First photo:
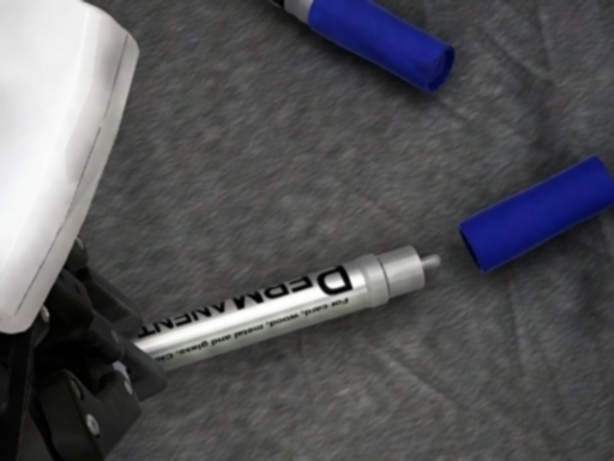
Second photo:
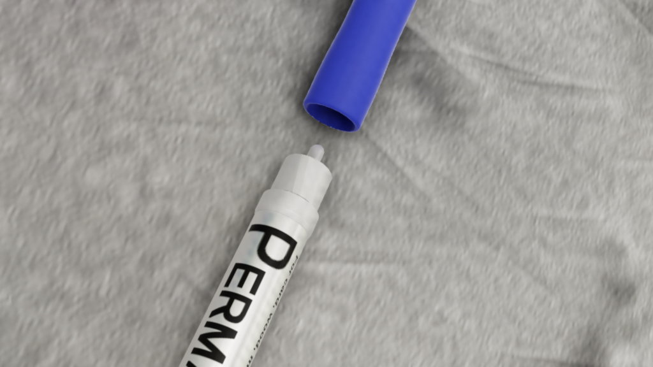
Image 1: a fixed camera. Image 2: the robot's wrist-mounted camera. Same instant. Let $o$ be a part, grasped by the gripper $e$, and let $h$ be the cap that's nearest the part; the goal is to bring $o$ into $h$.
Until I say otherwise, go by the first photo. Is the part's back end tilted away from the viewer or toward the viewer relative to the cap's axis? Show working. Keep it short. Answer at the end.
If it were straight, the part would be seen about 86° from end-on
It's seen about 74° from end-on
Its back end leans 86 - 74 = 12° toward the viewer, so its leading end points away from the viewer
Final answer: toward
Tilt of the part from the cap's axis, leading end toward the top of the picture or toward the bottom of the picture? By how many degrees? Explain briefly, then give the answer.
Leading end at [440, 258]
50 mm back along its center line: [280, 309]
If it were straight, that would be at [287, 337]
The difference has a component of 28.4 px toward the top of the picture
At about 3.47 px/mm, that's 28.4 / 3.47 = 8.2 mm
Its back end leans asin(8.2 / 50) = 9° that way, so its leading end points toward the bottom of the picture
Final answer: 9° down
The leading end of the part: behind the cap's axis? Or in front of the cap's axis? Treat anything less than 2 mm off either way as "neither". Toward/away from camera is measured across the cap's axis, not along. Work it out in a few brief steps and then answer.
The first photo: leading end at [440, 258], cap at [469, 248]
The second photo: leading end at [319, 146], cap at [330, 117]
Let g be the gap along the axis, d the offset away from the first photo's camera, and s the offset downward in the first photo
s ≈ -1.3 mm
In the first photo it looks 8.9 mm out along the axis: 1.0 g + 0.09 d = 8.9
In the second photo it looks 0.5 mm across the axis (right is positive): -0.61 d + 0.79 s = 0.5
Solving: g = 9.1 mm, d = -2.5 mm
Final answer: in front
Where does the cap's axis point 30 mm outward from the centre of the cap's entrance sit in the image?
[378, 295]
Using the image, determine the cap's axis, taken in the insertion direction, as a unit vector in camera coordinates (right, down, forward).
[0.89, -0.46, 0.03]
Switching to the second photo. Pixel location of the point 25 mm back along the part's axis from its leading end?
[281, 225]
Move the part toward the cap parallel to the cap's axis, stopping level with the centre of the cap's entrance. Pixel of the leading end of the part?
[333, 115]
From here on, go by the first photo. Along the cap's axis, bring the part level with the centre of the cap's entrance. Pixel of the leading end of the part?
[468, 244]
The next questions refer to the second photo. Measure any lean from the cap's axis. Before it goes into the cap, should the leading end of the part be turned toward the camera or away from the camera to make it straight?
toward
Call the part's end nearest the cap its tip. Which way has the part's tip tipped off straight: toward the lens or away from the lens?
Away from the lens, by 15°.
